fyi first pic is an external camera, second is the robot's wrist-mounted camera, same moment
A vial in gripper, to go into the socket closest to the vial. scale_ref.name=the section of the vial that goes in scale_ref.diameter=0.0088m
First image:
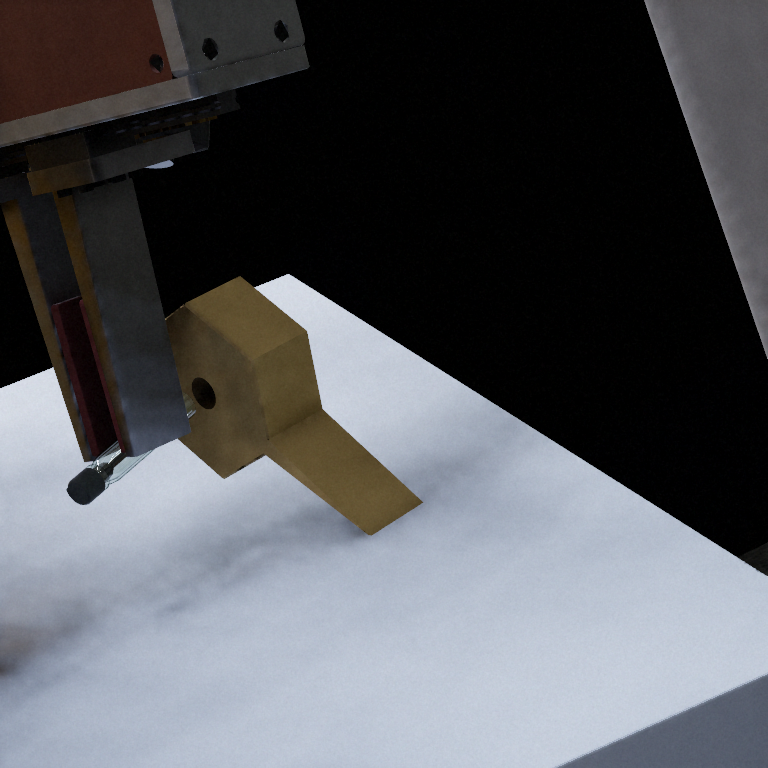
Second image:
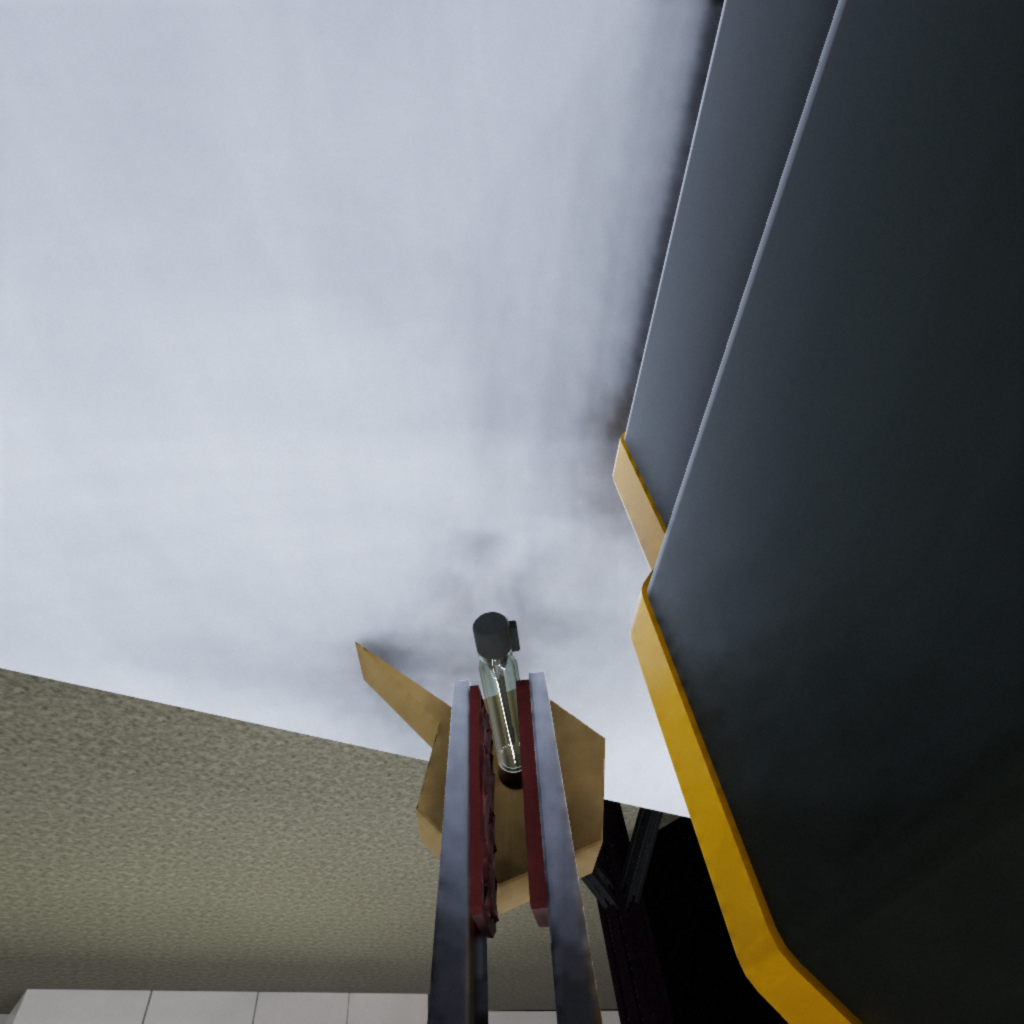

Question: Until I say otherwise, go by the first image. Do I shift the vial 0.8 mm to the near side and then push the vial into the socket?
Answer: No. That move goes the wrong way. Swing the vial's tail end 10° toward the top of the picture and 6° to the far side, pivoting on its leading end. Shift the vial 0.8 mm to the far side. Then slide it straight in.
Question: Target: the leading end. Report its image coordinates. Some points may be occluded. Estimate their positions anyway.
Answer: (184, 402)
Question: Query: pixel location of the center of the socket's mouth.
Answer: (203, 393)
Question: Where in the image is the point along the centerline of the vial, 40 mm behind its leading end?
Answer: (95, 478)
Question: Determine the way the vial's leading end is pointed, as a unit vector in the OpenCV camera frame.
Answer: [0.52, -0.50, 0.69]
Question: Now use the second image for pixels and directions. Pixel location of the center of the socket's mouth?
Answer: (515, 771)
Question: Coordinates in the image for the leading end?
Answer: (514, 758)
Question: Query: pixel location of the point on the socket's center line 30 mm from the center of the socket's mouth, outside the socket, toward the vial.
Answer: (520, 710)
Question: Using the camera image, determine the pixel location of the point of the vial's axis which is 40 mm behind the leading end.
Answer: (494, 648)
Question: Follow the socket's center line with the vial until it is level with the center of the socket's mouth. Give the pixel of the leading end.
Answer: (513, 772)
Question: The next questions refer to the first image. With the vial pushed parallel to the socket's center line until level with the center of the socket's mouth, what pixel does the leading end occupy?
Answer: (204, 391)
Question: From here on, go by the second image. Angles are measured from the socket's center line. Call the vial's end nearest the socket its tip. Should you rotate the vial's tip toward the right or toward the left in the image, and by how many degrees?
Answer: Toward the left, 9°
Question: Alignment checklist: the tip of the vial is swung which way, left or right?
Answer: right
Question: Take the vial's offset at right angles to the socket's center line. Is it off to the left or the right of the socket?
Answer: left
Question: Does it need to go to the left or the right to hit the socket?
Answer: right
